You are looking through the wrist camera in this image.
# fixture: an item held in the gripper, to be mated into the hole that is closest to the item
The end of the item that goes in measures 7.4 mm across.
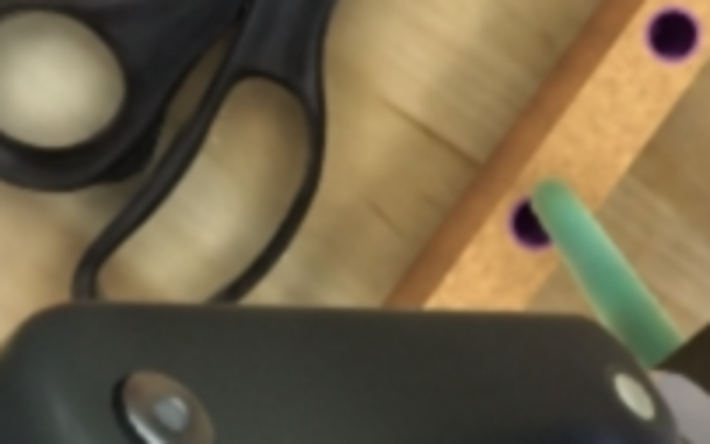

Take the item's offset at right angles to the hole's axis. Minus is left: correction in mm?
-2.1 mm
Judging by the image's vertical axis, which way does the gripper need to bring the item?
Down
